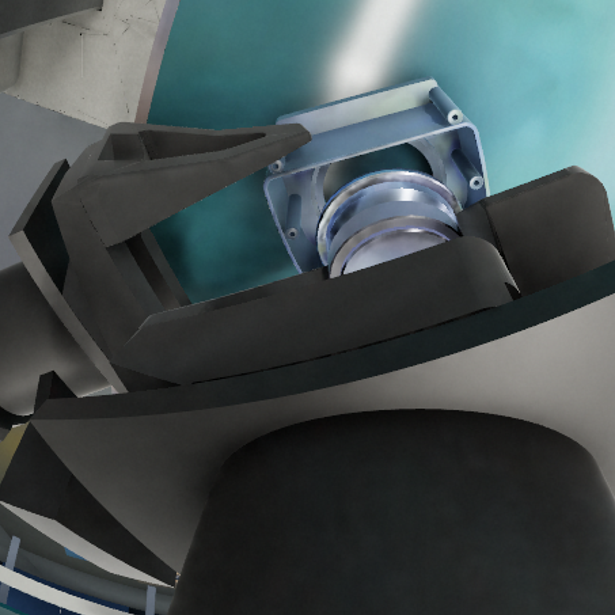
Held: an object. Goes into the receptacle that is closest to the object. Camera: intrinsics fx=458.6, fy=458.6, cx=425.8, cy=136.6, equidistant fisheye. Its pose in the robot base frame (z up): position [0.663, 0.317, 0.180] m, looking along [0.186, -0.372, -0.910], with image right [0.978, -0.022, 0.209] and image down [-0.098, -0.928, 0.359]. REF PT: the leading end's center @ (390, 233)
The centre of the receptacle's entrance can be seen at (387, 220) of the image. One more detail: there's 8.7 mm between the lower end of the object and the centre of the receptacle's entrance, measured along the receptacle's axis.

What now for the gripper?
It's lined up and straight, so push it straight in.
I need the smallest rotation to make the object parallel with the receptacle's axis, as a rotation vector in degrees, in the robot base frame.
[-2, 0, 0]
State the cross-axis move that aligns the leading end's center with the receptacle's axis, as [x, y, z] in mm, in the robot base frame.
[0.0, 0.1, 0.0]
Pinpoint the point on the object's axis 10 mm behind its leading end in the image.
(395, 250)
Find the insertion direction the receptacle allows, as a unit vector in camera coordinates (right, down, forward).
[-0.21, -0.36, 0.91]
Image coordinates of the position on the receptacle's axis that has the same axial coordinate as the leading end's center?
(390, 233)
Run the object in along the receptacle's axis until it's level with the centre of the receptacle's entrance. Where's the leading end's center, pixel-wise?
(387, 220)
